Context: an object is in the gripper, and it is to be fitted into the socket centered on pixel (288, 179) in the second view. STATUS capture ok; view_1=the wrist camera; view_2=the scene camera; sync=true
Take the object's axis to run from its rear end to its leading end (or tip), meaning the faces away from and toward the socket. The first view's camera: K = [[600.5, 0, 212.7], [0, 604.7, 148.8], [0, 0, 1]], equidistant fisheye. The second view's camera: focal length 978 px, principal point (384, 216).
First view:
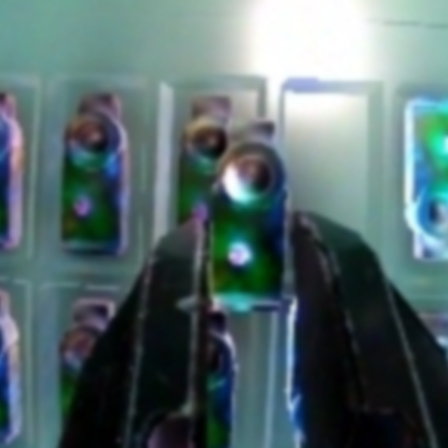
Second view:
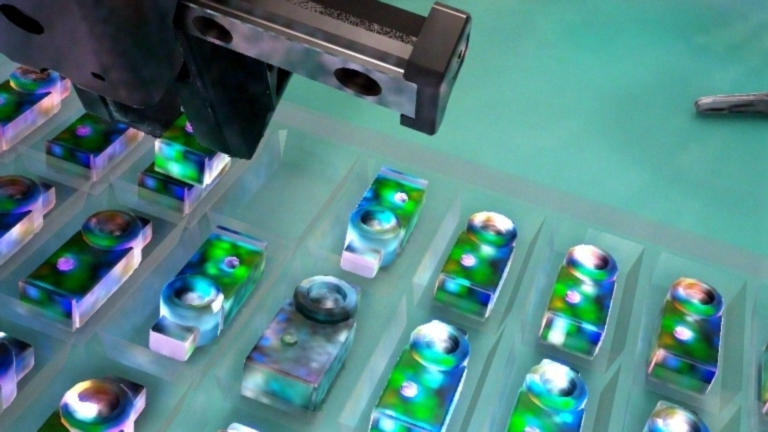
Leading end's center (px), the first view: (247, 210)
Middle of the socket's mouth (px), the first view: (331, 180)
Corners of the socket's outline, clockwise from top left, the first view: (279, 76), (384, 81), (380, 284), (273, 283)
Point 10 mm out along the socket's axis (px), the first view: (339, 178)
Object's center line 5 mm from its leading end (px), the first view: (249, 214)
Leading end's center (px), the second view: (214, 138)
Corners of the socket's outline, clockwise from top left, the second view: (281, 127), (361, 153), (296, 241), (205, 209)
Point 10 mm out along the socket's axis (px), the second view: (292, 143)
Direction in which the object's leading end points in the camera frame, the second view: [-0.17, 0.73, 0.66]
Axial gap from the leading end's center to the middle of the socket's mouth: 8.7 mm
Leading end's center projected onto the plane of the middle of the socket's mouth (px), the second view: (211, 171)
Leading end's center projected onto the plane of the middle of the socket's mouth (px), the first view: (247, 210)

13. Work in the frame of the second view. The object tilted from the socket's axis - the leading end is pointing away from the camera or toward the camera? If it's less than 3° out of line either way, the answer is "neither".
Away

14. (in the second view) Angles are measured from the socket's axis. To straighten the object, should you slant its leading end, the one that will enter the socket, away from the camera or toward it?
toward

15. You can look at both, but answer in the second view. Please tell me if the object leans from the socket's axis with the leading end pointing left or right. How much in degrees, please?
0°
